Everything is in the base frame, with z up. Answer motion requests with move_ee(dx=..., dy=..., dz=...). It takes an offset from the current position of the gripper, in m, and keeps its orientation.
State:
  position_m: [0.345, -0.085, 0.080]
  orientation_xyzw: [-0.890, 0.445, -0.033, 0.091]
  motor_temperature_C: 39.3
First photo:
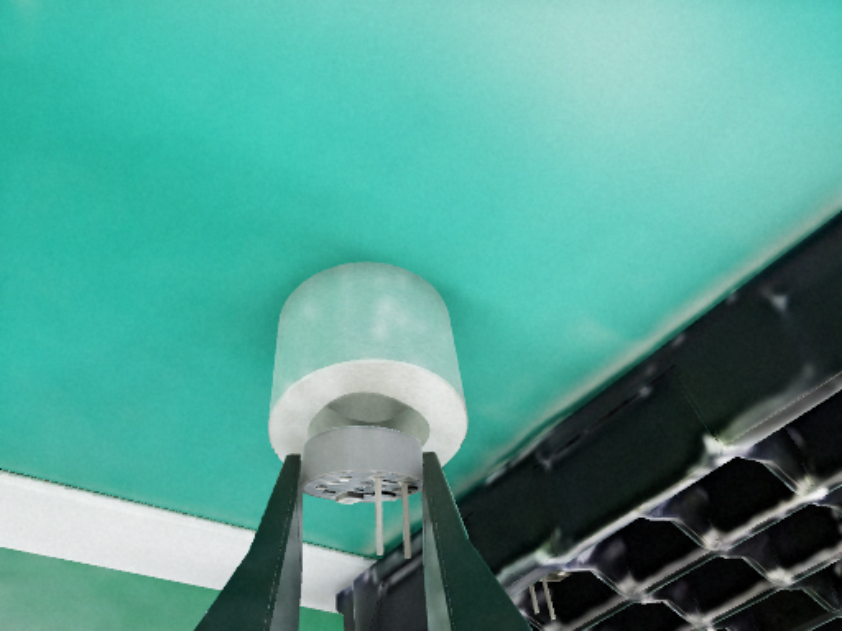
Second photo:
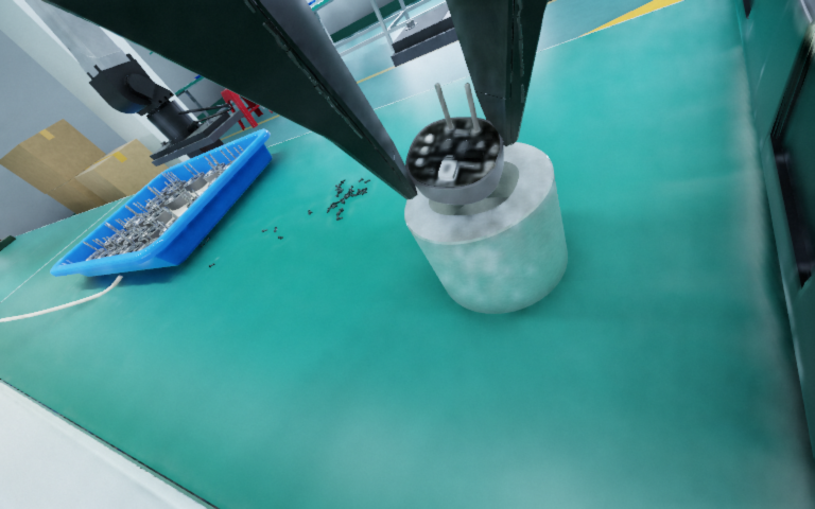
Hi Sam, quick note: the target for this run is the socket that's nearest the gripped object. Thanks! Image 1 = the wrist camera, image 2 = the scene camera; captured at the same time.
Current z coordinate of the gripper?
0.080
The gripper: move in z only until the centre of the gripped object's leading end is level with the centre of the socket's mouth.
move_ee(dx=0.000, dy=0.000, dz=-0.005)
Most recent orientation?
[-0.890, 0.445, -0.033, 0.091]
